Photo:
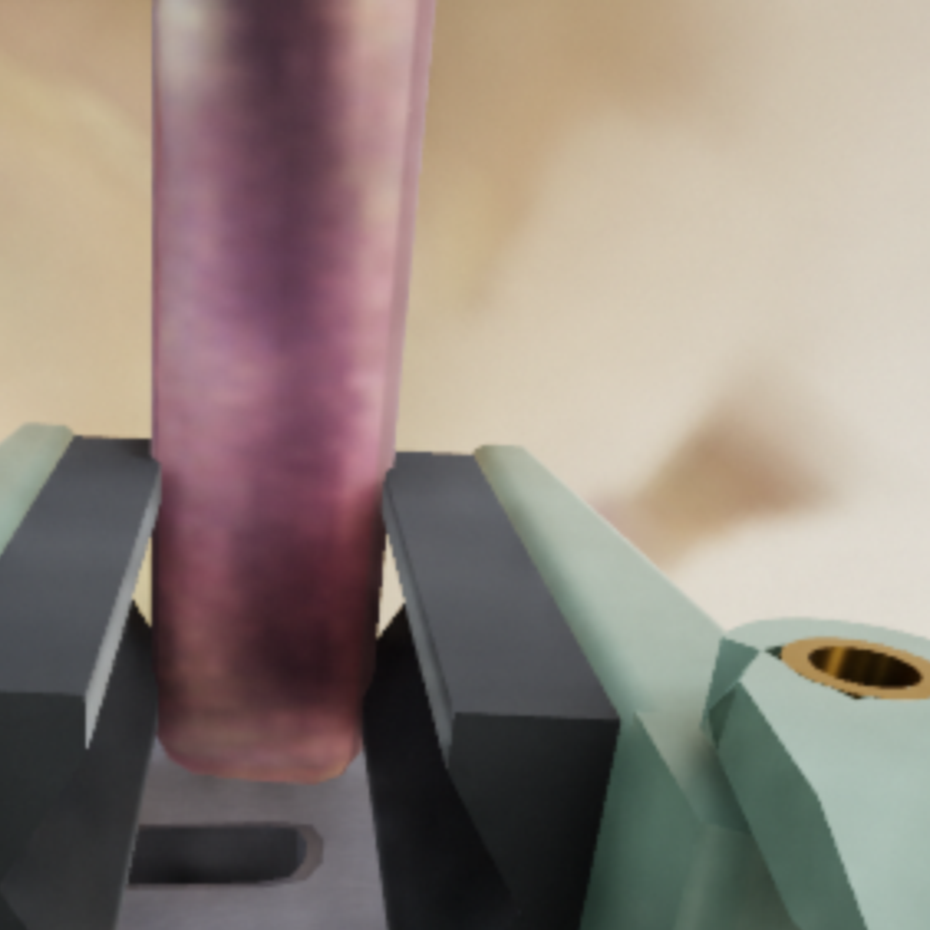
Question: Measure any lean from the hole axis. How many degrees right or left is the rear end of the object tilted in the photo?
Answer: 4° right.
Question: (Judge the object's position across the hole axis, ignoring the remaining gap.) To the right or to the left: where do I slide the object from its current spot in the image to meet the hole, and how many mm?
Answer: To the left, 6.1 mm
